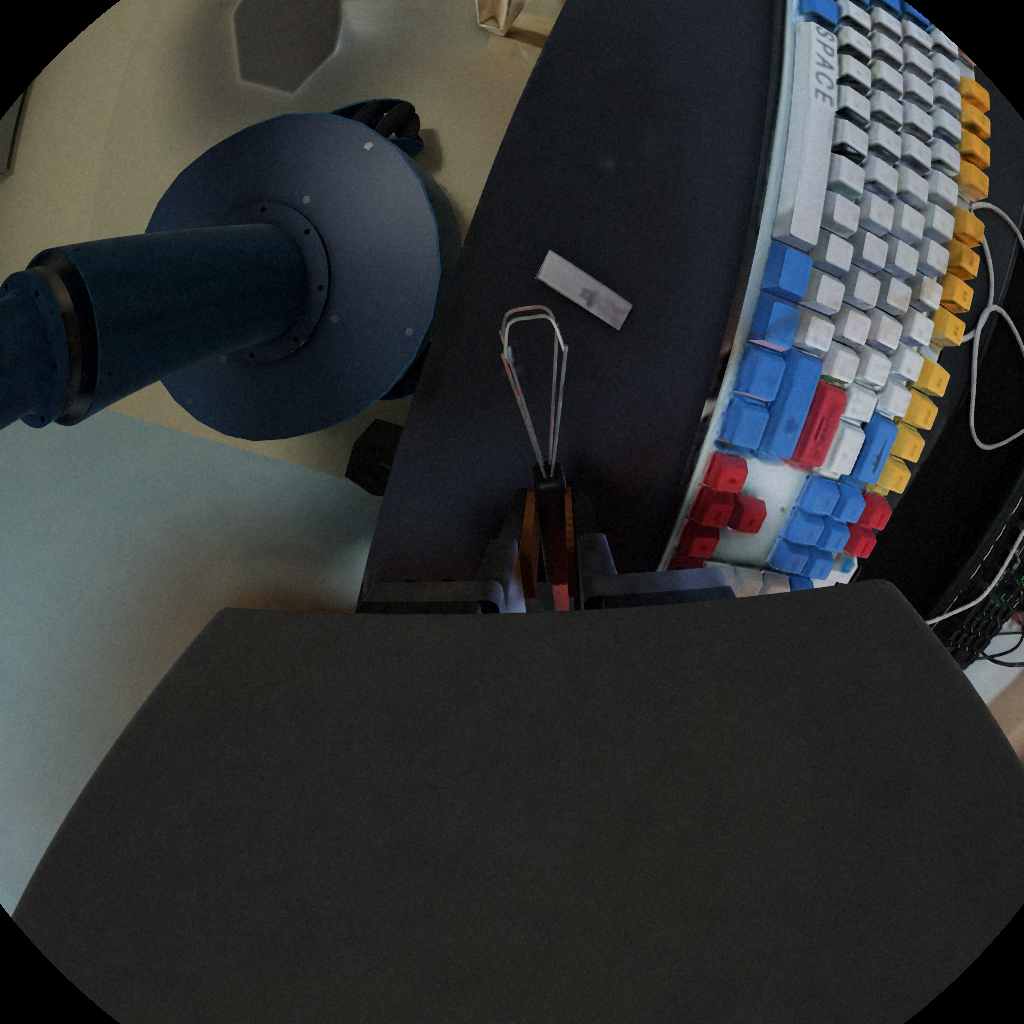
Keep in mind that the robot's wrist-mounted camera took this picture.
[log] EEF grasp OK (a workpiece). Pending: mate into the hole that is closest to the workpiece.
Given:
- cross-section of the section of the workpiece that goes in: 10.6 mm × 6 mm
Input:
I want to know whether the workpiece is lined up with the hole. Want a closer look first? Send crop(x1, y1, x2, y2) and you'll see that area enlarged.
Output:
crop(510, 560, 610, 660)
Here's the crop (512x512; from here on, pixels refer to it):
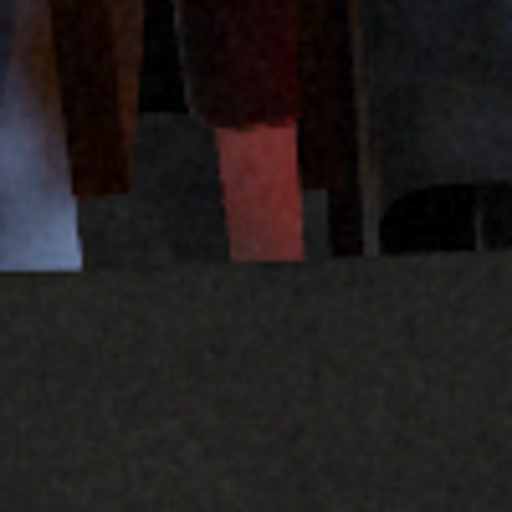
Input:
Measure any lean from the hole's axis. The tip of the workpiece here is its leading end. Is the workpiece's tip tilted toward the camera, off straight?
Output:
No.
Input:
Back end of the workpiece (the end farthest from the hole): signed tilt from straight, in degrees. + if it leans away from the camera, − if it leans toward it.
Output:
-4°
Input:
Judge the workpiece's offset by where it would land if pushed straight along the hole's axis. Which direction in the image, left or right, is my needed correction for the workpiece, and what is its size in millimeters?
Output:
Left, 2.6 mm
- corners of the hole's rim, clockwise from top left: [173, 211], [271, 217], [275, 347], [174, 342]
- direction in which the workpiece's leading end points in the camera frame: [0.14, 0.68, 0.72]
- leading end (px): [264, 248]
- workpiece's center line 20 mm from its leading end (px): [251, 121]
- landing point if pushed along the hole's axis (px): [259, 262]
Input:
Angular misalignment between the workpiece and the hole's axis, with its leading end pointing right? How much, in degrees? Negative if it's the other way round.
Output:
12
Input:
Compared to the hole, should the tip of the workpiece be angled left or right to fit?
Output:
Left.
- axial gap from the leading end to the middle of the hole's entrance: 0.24 cm
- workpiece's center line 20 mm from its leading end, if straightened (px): [304, 118]
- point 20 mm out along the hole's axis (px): [260, 151]
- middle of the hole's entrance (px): [224, 278]
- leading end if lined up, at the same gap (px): [228, 264]
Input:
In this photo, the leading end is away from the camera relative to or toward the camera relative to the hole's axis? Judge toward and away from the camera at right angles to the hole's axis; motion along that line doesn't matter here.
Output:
away
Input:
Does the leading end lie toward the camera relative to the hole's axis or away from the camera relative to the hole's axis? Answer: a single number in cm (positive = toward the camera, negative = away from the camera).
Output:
-0.26
